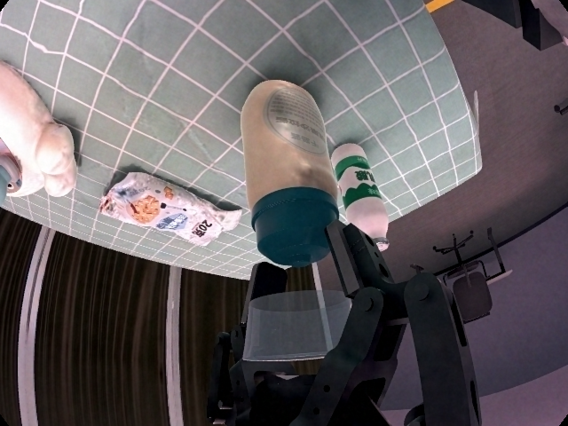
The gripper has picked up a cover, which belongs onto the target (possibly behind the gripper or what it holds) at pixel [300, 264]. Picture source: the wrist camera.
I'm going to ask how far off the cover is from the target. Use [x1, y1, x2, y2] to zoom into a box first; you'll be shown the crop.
[210, 250, 350, 390]
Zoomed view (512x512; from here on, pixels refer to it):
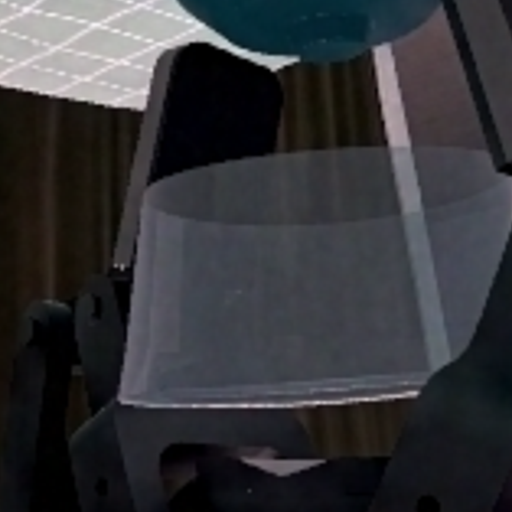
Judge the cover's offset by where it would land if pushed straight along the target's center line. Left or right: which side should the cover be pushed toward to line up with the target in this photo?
right
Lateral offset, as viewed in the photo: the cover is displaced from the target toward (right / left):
Left
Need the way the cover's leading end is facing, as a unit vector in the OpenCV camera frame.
[-0.05, -0.84, 0.55]
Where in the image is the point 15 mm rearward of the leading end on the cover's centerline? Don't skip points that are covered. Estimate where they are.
(337, 306)
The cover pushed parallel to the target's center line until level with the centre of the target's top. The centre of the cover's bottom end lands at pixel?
(313, 53)
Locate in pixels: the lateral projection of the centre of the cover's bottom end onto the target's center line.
(349, 191)
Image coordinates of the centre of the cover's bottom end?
(329, 193)
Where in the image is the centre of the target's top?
(332, 51)
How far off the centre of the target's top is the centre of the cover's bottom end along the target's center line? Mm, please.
20 mm
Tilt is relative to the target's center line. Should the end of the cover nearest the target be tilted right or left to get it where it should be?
left
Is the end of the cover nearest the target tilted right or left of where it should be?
right
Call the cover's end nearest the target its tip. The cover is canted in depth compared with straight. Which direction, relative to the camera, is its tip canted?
Away from the camera
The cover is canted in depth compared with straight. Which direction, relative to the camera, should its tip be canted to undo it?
Toward the camera
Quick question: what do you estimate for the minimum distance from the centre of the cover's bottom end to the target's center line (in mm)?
3
